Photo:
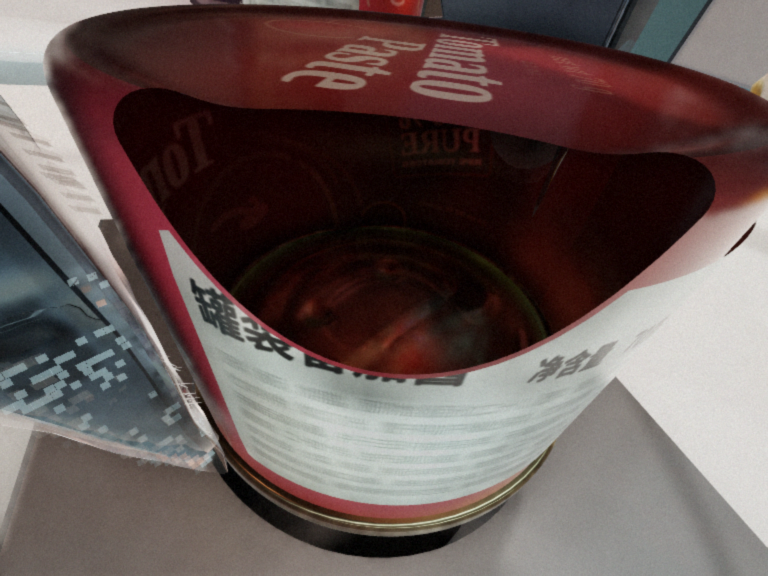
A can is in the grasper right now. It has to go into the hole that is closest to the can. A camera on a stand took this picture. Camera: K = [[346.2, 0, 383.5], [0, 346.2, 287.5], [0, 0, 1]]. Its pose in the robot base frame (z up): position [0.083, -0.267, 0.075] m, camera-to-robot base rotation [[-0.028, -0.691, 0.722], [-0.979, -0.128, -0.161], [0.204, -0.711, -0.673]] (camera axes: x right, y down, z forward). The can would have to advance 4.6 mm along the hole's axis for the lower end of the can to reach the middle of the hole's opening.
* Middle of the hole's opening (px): (376, 352)
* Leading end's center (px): (384, 334)
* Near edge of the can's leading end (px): (322, 528)
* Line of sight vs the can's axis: 40.2°
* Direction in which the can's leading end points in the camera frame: [-0.09, 0.74, 0.67]
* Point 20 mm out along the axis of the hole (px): (406, 263)
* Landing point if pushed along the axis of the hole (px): (378, 351)
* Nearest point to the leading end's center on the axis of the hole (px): (382, 336)

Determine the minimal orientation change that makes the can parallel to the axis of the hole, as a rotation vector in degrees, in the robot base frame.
[7, -1, 0]

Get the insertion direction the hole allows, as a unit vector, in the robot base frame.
[0.00, 0.00, -1.00]

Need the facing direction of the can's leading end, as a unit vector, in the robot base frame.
[-0.02, -0.12, -0.99]

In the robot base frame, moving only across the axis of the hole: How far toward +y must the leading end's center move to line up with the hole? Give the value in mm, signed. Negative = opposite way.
0.4

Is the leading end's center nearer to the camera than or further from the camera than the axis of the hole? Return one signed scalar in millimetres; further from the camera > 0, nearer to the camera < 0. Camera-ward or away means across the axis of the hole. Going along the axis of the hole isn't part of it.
0.4

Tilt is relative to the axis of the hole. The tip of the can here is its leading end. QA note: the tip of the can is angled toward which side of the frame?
Right

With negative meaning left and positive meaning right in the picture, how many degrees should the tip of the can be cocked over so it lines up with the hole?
-6.8°
